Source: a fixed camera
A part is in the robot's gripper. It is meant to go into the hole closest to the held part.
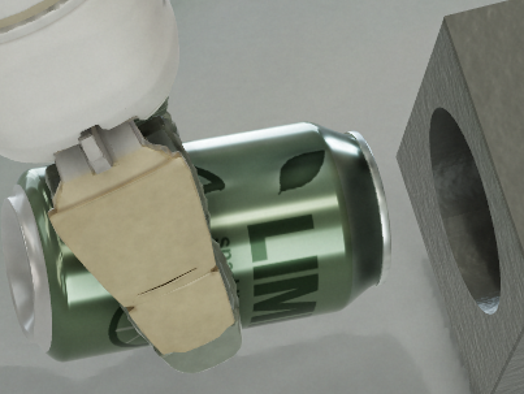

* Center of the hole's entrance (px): [464, 210]
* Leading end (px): [367, 208]
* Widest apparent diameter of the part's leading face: 158 px
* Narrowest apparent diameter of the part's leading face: 40 px
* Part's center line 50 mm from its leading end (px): [224, 233]
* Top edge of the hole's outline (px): [437, 107]
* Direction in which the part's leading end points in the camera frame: [0.96, -0.17, 0.24]
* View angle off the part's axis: 75°
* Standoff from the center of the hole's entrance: 27.1 mm
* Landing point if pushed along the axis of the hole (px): [443, 188]
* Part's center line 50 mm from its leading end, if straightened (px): [225, 244]

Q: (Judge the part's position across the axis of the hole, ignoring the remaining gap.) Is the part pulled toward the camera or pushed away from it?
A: pushed

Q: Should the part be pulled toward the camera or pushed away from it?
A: pulled

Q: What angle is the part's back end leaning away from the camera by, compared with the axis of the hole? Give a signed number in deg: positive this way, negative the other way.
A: -3

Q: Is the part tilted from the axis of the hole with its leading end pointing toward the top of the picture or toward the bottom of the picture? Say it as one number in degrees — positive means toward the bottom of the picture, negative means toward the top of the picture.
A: 4

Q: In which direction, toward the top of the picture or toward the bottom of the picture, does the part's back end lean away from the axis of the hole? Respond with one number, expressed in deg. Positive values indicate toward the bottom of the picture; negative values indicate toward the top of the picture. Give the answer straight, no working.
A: -4
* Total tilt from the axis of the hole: 5°
